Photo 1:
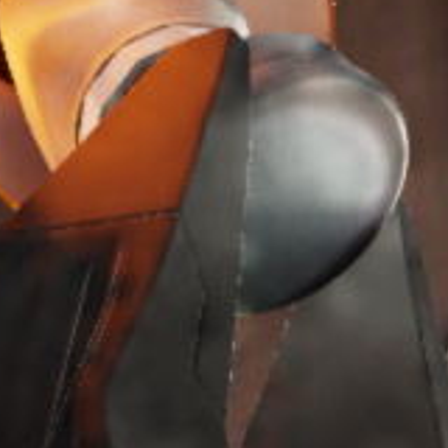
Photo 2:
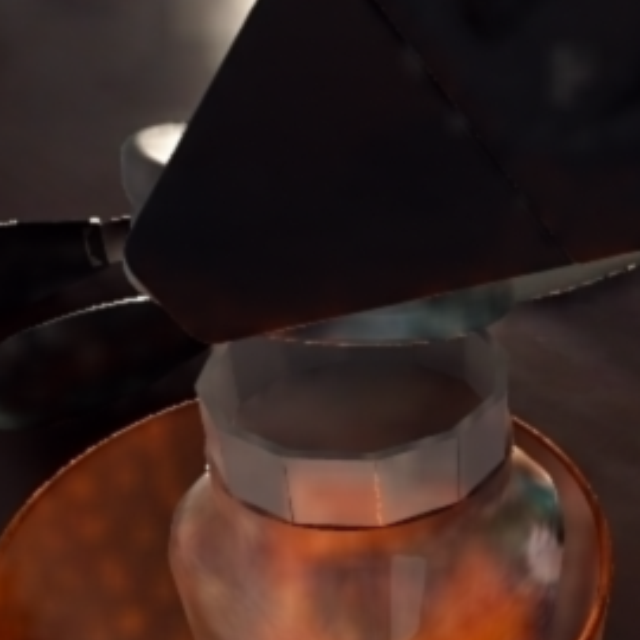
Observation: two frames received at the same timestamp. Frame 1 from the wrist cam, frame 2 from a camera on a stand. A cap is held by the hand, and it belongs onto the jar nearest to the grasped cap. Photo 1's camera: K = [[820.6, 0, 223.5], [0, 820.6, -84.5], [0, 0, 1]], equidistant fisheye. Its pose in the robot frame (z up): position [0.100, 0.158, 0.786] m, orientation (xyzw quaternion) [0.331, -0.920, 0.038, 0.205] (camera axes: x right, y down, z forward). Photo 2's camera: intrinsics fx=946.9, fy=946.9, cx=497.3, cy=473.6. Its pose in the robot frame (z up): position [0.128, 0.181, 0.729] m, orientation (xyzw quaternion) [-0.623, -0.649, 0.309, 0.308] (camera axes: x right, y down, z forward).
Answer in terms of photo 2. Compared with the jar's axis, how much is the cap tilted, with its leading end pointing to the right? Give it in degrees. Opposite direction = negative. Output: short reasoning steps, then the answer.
Leading end at [327, 276]
10 mm back along its center line: [332, 184]
If it were straight, that would be at [318, 188]
The difference has a component of 14.3 px to the right
At about 9.61 px/mm, that's 14.3 / 9.61 = 1.5 mm
Its tail end leans asin(1.5 / 10) = 9° that way, so its leading end points to the left
Answer: -9

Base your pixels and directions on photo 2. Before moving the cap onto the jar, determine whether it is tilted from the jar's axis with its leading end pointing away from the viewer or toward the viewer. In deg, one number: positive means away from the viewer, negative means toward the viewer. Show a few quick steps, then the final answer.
If it were straight, the cap would be seen about 64° from end-on
It's seen about 73° from end-on
Its tail end leans 73 - 64 = 9° away from the viewer, so its leading end points toward the viewer
Answer: -9

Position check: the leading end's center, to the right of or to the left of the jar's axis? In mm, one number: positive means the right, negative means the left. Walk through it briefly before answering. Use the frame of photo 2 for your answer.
Leading end at [327, 276], jar at [356, 368]
Gap along the axis ≈ 10.4 mm
Pushed straight on, it lands at [336, 356]
Its miss has a component of 19.1 px to the left
Scale that way ≈ 8.65 px/mm
Offset = 19.1 / 8.65 = 2.2 mm
Answer: -2.2

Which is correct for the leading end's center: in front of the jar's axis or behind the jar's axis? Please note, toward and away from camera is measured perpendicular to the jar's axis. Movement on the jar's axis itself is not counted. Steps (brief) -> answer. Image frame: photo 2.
Photo 2: leading end at [327, 276], jar at [356, 368]
Photo 1: leading end at [248, 159], jar at [200, 144]
Let g be the gap along the axis, d the offset away from photo 2's camera, and s the offset to the right in photo 2
s ≈ -2.2 mm
In photo 2 it looks 10.4 mm out along the axis: 0.85 g + 0.52 d + 0.01 s = 10.4
In photo 1 it looks 7.0 mm out along the axis: 0.49 g + 0.84 d + 0.24 s = 7.0
Solving: g = 10.5 mm, d = 2.8 mm
Answer: Behind
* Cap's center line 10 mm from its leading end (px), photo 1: [282, 193]
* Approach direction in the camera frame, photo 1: [-0.40, -0.07, 0.91]
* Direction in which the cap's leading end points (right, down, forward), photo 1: [-0.45, -0.26, 0.85]
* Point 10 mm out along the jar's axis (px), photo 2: [349, 290]
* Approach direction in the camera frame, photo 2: [-0.01, 0.79, 0.62]
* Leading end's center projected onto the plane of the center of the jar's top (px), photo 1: [221, 138]
